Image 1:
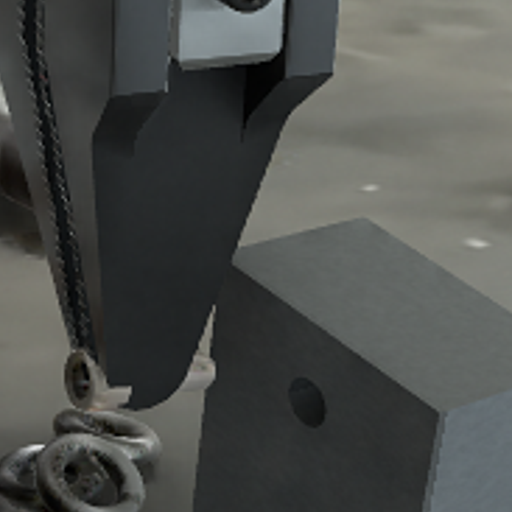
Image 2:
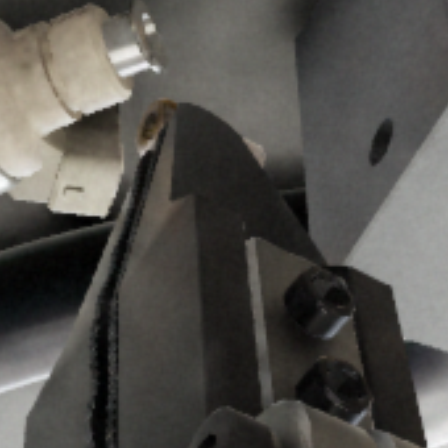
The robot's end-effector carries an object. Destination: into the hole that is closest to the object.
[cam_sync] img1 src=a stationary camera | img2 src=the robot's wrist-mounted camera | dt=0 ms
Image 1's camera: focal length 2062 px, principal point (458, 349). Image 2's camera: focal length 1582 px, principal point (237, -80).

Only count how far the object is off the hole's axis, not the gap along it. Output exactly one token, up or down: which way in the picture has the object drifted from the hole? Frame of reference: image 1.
up

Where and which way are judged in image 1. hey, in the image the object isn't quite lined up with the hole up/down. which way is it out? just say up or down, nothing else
up

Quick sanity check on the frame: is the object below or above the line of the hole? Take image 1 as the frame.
Above

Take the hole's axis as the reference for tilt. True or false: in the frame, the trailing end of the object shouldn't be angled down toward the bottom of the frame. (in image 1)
False

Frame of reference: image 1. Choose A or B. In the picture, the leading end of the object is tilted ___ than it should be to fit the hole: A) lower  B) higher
A

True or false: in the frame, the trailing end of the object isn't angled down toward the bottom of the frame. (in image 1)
True

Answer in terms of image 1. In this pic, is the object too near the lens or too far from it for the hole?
Too near
